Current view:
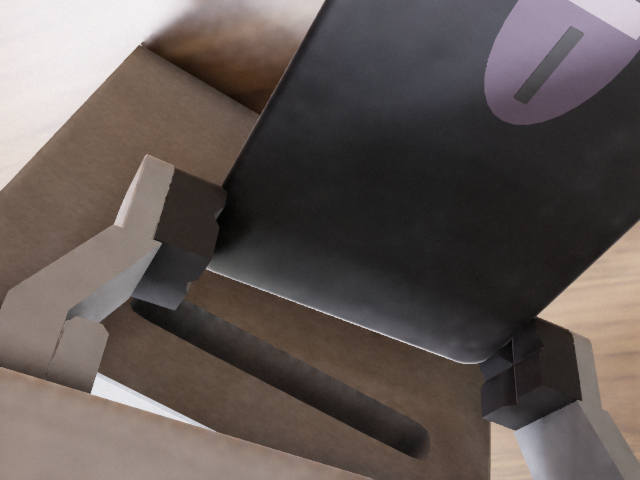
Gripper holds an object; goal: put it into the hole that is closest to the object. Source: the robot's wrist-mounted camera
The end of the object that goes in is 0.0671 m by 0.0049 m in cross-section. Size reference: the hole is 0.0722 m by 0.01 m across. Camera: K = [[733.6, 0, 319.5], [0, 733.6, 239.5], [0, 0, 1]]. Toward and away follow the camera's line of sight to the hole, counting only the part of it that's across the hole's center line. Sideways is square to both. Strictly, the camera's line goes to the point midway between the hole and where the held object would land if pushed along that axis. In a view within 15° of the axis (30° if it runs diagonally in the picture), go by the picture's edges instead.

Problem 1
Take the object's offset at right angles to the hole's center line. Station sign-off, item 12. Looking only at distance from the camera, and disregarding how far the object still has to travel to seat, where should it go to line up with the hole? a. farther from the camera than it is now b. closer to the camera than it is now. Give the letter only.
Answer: b
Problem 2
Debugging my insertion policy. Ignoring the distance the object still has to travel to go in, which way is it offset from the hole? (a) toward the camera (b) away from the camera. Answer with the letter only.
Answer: b
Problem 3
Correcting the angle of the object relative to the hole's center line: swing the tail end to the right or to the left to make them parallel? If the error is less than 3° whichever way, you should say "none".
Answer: none
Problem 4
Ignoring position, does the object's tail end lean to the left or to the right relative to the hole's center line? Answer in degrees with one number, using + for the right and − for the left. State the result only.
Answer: -1
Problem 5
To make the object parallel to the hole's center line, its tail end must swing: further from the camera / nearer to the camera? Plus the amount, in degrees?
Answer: Nearer, 1°
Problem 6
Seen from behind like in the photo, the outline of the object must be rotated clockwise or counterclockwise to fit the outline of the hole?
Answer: clockwise
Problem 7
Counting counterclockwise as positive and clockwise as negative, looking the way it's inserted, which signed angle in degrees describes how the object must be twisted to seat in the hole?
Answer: -11°
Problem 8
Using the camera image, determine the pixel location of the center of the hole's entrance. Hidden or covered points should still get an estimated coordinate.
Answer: (287, 373)
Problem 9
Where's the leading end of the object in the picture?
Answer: (340, 315)
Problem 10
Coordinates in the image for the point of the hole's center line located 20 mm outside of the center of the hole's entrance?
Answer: (334, 319)
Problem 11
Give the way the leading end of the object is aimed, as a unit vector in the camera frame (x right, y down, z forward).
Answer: [-0.47, 0.66, 0.59]
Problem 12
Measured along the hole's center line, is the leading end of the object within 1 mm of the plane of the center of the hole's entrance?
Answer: No
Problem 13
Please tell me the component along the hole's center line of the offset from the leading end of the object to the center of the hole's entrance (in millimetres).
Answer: 19.5 mm
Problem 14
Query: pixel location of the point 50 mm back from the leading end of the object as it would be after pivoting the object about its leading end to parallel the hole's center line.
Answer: (499, 133)
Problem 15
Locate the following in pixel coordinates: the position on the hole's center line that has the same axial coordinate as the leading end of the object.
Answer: (333, 321)
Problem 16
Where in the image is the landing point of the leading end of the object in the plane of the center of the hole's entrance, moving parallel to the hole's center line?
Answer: (295, 366)
